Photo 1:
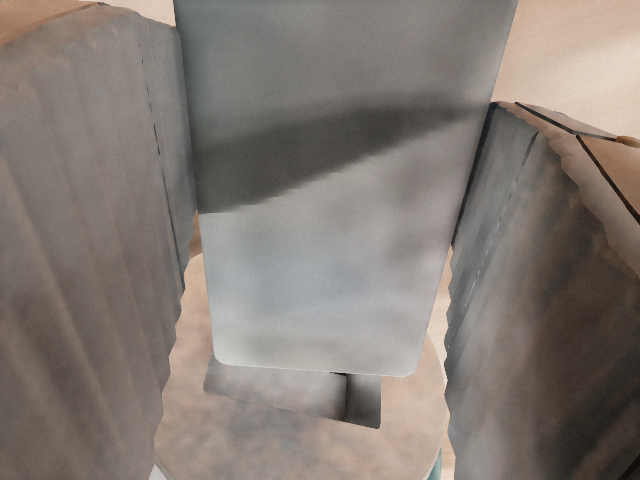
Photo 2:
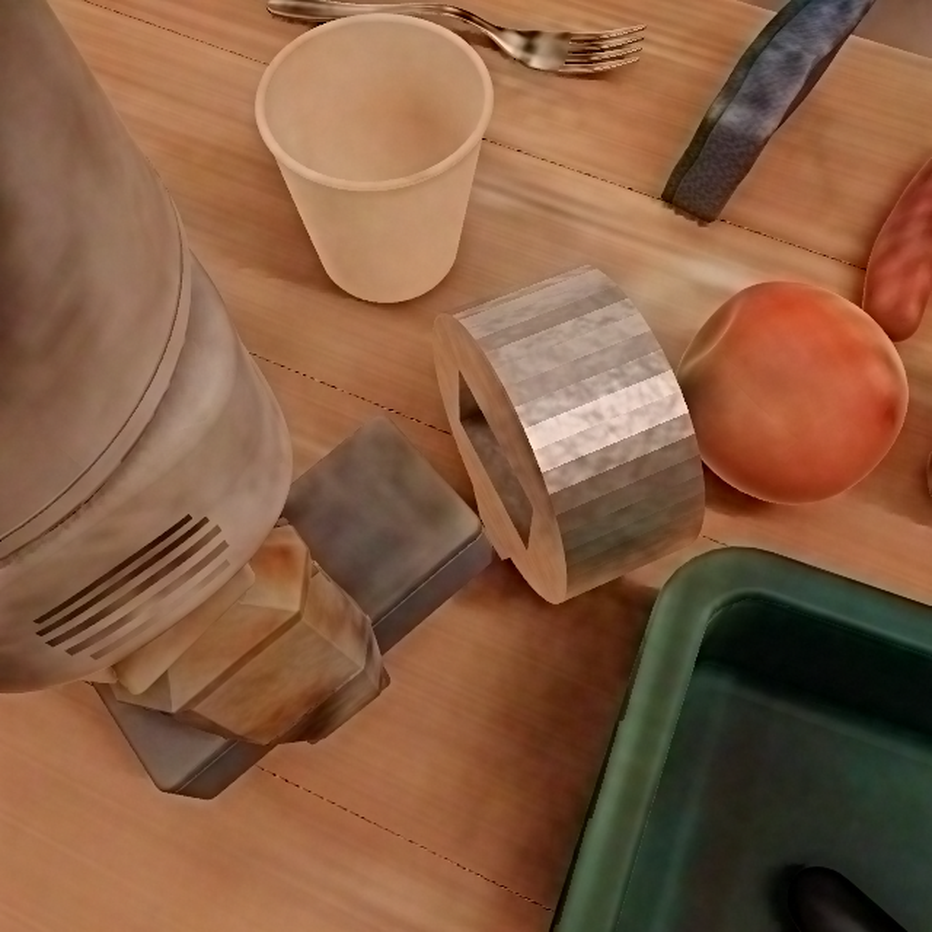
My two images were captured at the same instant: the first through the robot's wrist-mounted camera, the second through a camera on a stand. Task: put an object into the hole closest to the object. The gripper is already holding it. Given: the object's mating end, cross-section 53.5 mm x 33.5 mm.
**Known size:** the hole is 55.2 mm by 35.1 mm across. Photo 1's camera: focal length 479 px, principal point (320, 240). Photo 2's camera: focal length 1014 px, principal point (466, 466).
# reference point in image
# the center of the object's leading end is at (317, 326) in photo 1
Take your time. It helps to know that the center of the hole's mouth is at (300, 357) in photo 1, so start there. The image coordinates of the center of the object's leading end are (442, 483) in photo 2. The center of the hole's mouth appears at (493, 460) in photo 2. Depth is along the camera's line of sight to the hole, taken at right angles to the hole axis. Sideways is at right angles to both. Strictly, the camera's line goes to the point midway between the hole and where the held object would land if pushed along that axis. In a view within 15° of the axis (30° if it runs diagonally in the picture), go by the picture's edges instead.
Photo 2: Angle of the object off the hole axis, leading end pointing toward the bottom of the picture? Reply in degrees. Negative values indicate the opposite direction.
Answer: -17

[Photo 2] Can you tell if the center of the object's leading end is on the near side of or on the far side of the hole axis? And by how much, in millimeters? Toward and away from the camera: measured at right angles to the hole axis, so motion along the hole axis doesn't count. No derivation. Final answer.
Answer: Far side, 0.4 mm

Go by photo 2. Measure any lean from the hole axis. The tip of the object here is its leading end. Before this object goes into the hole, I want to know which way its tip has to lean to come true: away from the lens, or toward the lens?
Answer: Away from the lens

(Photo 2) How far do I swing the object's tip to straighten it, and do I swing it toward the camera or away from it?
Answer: 4°, away from the camera
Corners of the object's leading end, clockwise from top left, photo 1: (239, 282), (399, 293), (411, 380), (217, 367)
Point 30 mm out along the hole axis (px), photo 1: (329, 307)
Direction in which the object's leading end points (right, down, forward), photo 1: [-0.06, 0.80, 0.60]
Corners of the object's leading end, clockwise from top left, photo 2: (383, 410), (483, 521), (498, 553), (406, 450)
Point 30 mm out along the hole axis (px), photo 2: (409, 495)
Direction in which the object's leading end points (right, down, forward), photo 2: [0.76, -0.63, 0.12]
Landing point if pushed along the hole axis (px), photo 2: (493, 462)
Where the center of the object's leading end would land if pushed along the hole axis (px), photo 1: (300, 356)
